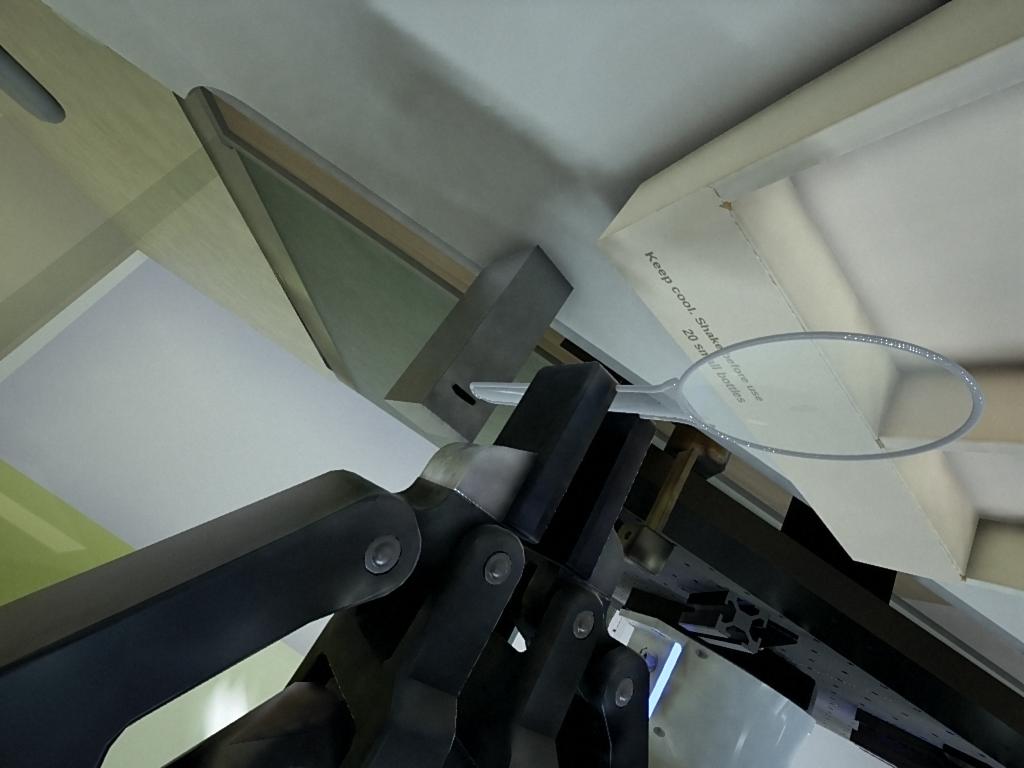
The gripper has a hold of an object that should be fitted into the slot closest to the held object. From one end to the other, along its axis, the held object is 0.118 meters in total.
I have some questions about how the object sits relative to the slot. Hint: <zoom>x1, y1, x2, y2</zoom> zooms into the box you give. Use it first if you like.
<zoom>410, 340, 520, 450</zoom>
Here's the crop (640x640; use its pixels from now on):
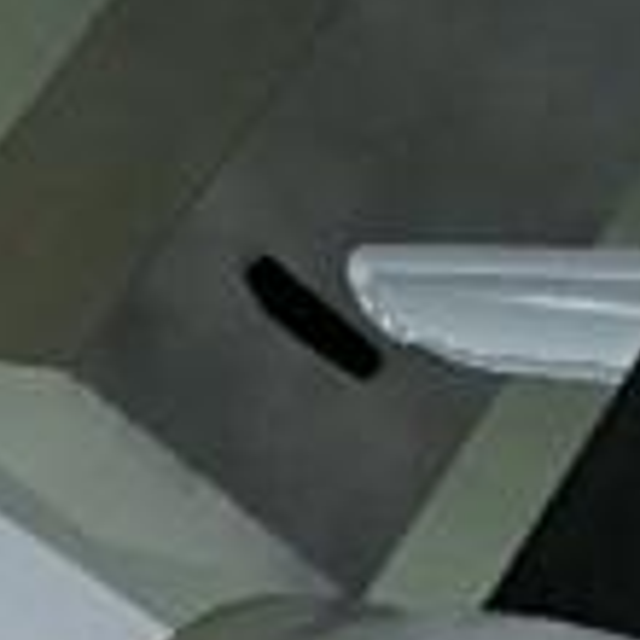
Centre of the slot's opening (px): (312, 322)
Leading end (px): (382, 310)
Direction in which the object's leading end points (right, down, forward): [-0.56, 0.00, 0.83]
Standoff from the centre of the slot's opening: 14 mm
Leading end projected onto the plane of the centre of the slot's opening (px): (275, 305)
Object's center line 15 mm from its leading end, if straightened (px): (519, 317)
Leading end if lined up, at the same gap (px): (421, 328)
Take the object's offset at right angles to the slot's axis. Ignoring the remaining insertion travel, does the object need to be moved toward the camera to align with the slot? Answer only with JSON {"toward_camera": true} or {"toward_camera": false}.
{"toward_camera": false}
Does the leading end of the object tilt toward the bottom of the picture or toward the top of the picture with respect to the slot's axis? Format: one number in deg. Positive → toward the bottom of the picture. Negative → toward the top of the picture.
0
